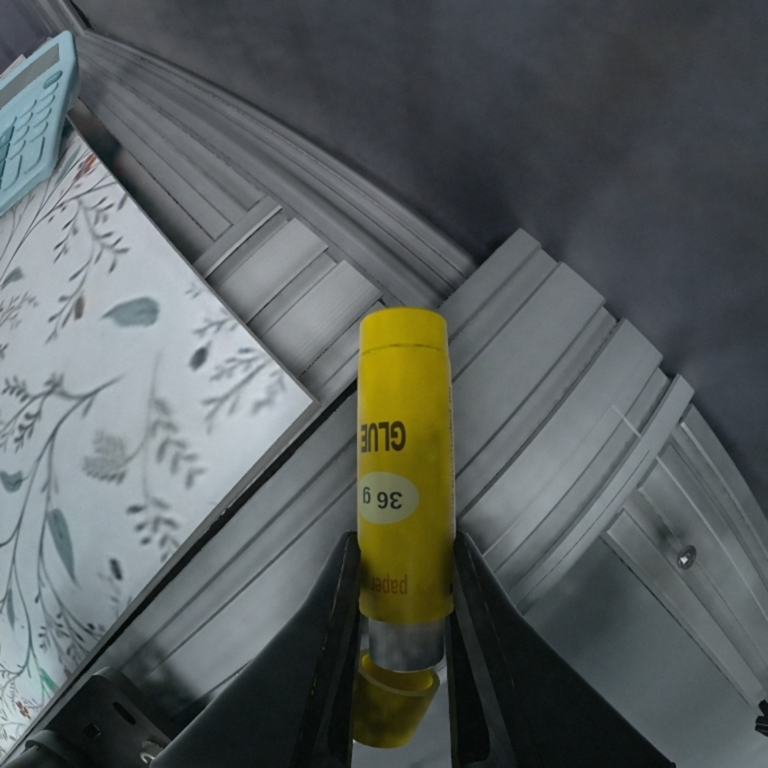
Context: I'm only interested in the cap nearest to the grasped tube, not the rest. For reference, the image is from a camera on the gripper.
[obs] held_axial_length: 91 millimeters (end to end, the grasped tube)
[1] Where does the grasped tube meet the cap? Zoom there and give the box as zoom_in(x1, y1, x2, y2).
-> zoom_in(230, 348, 650, 768)
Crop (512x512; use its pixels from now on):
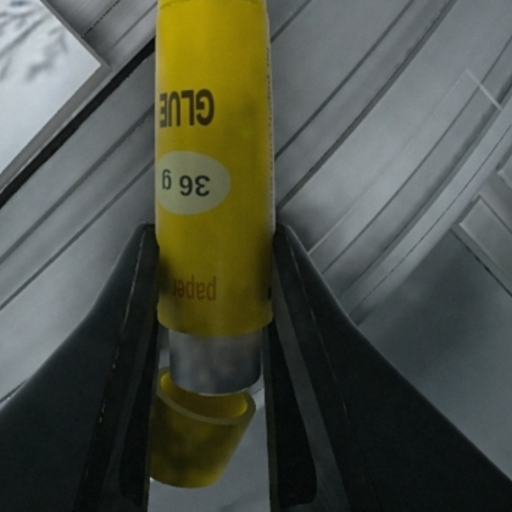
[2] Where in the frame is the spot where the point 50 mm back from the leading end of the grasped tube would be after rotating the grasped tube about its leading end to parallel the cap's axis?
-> (294, 168)
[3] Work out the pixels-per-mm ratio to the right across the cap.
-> 4.3
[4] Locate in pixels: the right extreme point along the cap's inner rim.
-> (246, 407)
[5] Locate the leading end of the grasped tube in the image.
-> (215, 377)
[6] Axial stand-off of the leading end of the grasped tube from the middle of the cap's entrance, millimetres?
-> 7.9 mm
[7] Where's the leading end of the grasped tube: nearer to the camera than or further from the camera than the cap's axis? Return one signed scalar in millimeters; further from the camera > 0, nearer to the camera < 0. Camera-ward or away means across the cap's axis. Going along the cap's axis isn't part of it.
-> -5.4
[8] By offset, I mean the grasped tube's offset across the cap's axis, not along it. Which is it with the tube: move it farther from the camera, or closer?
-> Move it farther from the camera, 5.4 mm.
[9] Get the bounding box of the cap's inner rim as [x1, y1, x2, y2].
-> [160, 370, 246, 418]
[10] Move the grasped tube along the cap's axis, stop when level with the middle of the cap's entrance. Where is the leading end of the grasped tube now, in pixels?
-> (203, 404)
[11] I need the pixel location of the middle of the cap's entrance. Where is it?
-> (204, 393)
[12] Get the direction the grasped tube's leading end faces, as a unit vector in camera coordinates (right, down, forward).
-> [0.01, 0.97, -0.24]
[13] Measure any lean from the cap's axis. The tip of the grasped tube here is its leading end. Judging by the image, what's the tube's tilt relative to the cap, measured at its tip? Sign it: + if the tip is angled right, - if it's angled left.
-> 19.2°
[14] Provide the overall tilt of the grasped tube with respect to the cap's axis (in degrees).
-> 19.3°
